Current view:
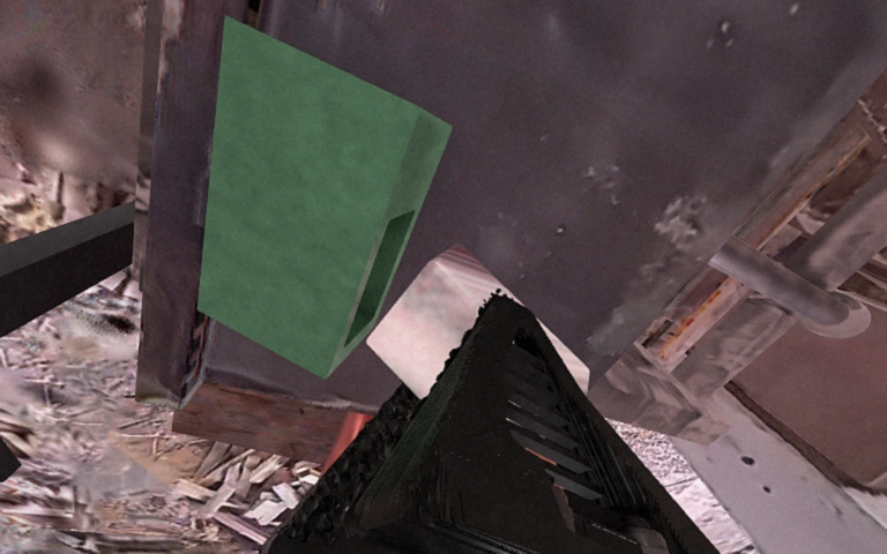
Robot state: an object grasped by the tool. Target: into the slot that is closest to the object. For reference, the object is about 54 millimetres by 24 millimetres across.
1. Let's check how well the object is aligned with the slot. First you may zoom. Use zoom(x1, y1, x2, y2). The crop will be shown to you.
zoom(250, 160, 500, 410)
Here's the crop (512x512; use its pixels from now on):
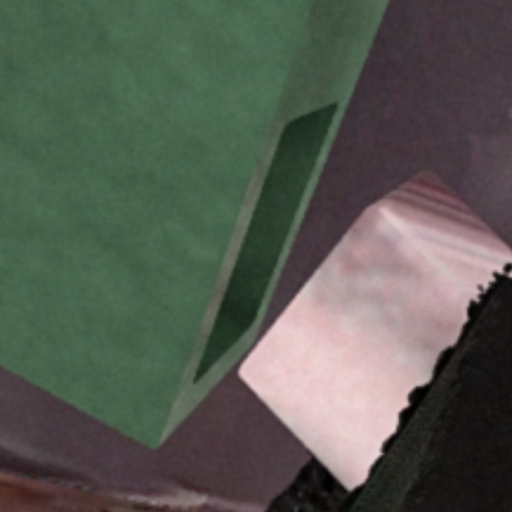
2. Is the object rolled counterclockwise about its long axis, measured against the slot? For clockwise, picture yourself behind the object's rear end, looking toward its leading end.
Yes
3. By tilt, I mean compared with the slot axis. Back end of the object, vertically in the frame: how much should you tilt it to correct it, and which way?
18°, up
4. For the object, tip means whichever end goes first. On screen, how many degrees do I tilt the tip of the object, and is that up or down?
18°, down
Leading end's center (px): (325,274)
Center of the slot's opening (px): (266,243)
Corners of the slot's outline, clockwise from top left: (285,122), (340,100), (253,324), (190,388)
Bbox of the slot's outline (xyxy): [190, 100, 340, 388]
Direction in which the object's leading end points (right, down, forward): [-0.71, -0.70, 0.08]
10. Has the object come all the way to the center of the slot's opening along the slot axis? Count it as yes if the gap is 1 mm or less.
No
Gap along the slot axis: 13.6 mm
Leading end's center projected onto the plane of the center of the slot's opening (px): (265,242)
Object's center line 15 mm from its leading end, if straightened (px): (393,309)
